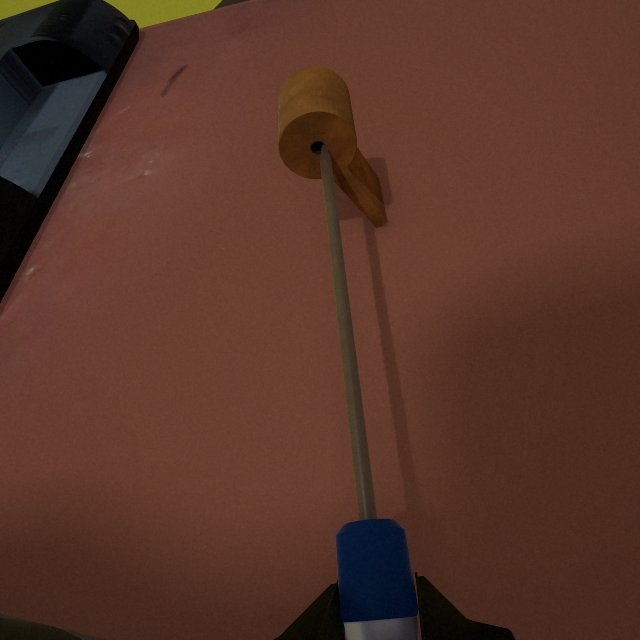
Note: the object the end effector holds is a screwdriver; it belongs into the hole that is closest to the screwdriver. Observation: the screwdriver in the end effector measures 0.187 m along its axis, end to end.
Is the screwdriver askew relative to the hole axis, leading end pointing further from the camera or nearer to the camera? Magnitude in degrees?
Nearer, 3°
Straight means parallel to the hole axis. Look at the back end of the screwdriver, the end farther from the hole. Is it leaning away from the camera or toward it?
Away
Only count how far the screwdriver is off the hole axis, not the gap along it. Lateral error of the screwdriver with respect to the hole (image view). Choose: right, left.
Right
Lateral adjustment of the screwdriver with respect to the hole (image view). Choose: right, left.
Left
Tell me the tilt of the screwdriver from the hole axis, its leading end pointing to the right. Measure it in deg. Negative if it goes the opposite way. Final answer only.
-1
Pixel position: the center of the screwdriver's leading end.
(323, 146)
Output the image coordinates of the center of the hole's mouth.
(317, 147)
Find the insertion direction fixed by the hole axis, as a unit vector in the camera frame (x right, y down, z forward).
[-0.05, -0.82, 0.57]
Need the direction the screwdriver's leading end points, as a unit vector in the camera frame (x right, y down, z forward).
[-0.07, -0.85, 0.53]
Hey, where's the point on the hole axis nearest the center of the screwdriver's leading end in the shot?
(317, 147)
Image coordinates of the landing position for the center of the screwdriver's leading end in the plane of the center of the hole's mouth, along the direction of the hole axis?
(323, 146)
